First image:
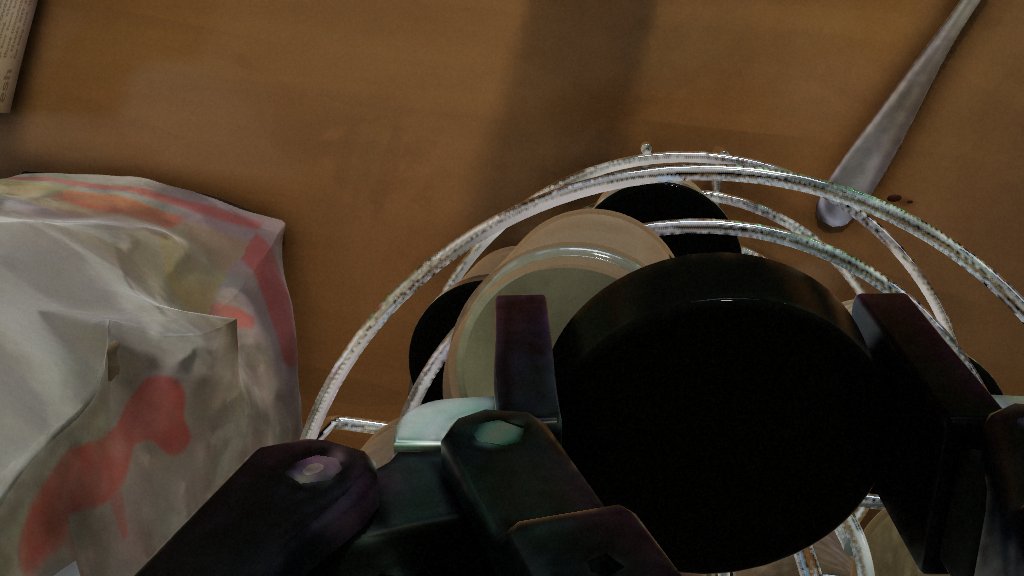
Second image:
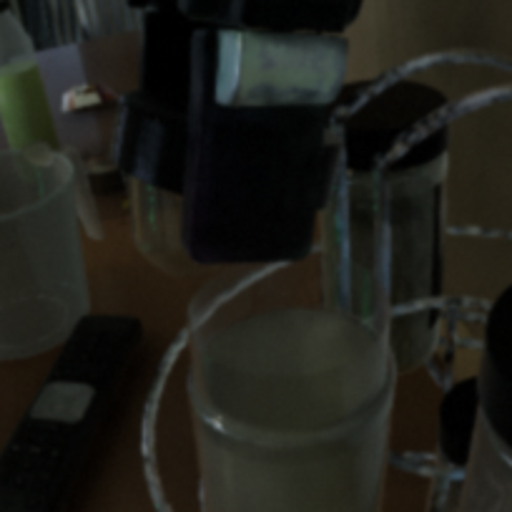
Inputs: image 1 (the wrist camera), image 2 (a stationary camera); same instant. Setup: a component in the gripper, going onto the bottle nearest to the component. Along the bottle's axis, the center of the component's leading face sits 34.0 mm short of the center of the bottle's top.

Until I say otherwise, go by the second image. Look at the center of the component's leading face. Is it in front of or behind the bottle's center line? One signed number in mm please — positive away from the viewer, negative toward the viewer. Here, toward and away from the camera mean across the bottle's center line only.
18.4
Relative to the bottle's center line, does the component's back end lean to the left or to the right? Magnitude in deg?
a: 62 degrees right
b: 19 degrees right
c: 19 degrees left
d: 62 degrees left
b
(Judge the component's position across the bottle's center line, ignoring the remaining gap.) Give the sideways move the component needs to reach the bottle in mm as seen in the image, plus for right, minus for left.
+10.0 mm
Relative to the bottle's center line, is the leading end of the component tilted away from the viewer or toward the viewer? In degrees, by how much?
12 degrees toward
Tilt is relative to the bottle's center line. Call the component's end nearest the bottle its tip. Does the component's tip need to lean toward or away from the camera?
It needs to lean away from the camera.
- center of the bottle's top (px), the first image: (571, 371)
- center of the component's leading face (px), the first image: (704, 393)
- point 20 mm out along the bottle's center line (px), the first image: (564, 400)
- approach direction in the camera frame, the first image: [0.11, -0.15, 0.98]
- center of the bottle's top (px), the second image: (290, 363)
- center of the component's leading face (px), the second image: (220, 175)
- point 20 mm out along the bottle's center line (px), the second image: (285, 279)
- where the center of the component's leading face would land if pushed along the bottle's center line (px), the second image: (239, 314)
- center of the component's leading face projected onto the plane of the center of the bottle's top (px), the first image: (694, 345)
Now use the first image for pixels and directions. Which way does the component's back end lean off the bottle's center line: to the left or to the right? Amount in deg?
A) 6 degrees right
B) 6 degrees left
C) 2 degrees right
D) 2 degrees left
A
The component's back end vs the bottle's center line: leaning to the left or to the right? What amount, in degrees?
6 degrees right
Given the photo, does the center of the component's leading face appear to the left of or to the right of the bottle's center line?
right
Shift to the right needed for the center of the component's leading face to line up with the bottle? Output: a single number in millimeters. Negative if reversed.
-20.4
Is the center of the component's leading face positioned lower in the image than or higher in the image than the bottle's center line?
higher
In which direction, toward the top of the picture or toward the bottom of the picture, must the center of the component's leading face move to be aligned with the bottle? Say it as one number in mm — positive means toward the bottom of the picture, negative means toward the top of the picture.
4.9
